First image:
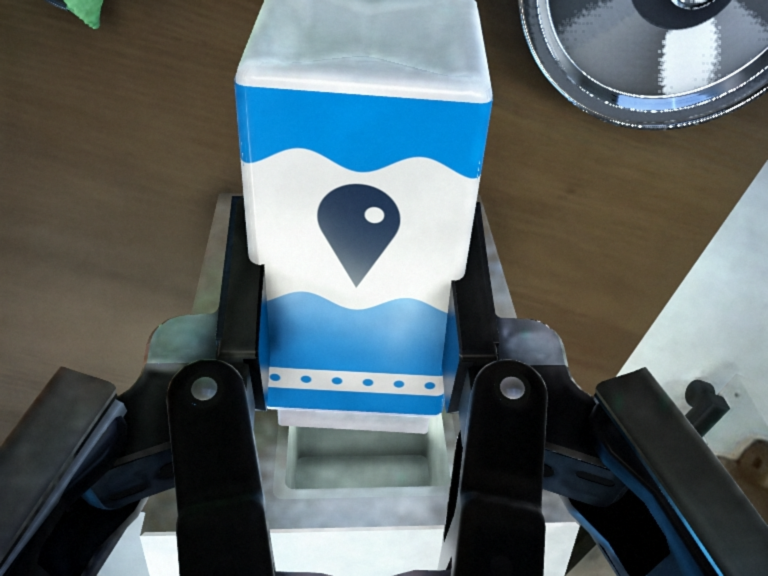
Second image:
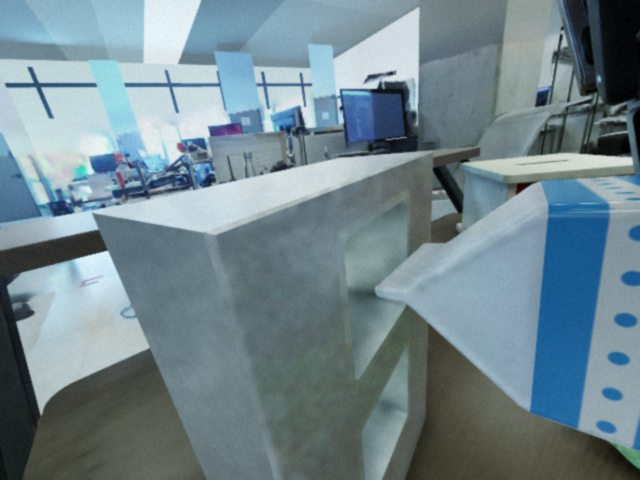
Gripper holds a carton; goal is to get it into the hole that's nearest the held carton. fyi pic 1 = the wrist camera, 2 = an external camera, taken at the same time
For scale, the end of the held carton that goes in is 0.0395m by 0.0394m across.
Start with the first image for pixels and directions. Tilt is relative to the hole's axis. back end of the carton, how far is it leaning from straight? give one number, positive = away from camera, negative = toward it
-4°
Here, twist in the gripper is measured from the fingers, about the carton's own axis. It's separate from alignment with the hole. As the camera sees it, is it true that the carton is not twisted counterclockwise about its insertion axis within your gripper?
Yes
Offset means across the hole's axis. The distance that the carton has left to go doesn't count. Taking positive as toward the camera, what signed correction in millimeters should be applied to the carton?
-4.6 mm
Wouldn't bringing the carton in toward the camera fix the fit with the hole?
No
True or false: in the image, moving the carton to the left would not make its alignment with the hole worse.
False
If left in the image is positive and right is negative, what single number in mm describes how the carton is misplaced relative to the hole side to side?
+3.5 mm
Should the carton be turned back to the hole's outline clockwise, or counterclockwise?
counterclockwise
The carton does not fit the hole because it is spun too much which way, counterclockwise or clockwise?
clockwise
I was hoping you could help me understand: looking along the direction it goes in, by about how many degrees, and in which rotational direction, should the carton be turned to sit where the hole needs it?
5° counterclockwise
